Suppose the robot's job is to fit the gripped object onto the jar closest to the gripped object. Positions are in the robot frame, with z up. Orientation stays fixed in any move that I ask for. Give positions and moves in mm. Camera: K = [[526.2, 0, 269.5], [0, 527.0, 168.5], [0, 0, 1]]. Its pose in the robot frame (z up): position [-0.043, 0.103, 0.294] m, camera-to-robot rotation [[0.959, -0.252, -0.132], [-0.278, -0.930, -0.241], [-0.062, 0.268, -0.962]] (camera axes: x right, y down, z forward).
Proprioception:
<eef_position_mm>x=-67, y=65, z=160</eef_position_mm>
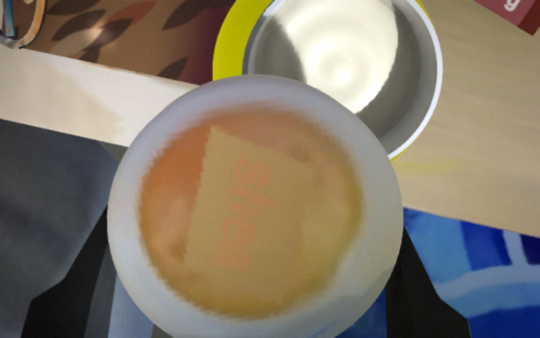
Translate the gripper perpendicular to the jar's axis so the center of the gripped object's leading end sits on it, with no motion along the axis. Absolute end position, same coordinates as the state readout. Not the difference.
x=-36, y=87, z=160
